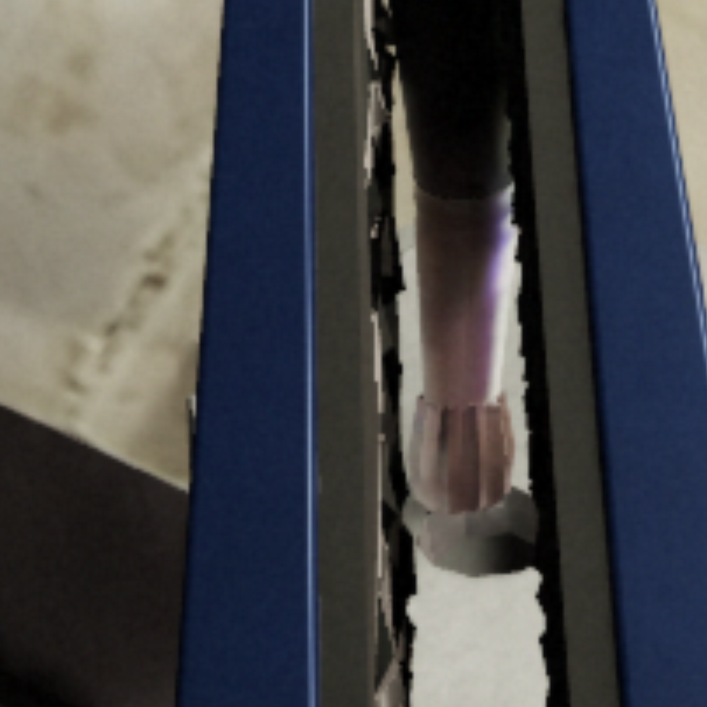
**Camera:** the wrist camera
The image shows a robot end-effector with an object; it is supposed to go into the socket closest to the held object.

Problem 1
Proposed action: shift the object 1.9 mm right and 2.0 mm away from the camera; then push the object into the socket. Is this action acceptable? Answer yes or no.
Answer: No. That move goes the wrong way. Tilt the object's back end 10° towards the camera, pivoting on its leading end. Shift the object 1.9 mm right and 2.0 mm towards the camera. Then push it straight in.
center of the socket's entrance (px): (490, 529)
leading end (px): (463, 505)
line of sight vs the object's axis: 28°
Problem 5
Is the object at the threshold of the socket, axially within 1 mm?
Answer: yes
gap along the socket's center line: 0.4 mm
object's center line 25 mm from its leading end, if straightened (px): (449, 390)
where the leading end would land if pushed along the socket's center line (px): (463, 507)
